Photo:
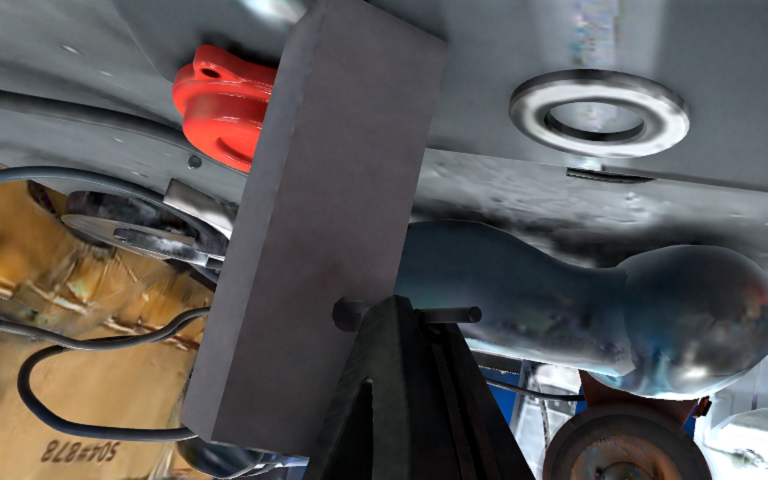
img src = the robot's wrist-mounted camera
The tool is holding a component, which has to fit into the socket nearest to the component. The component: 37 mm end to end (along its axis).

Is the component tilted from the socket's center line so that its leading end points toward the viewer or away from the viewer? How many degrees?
0°
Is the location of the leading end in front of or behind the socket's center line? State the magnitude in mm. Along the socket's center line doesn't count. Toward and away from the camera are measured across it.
Behind, 4 mm
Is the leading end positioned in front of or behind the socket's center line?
Behind
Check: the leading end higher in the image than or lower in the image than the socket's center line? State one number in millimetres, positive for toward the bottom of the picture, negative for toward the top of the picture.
1
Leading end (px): (369, 317)
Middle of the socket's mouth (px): (349, 314)
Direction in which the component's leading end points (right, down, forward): [-0.46, 0.11, 0.88]
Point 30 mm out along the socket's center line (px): (426, 315)
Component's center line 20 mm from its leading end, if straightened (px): (419, 318)
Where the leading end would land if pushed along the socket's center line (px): (367, 317)
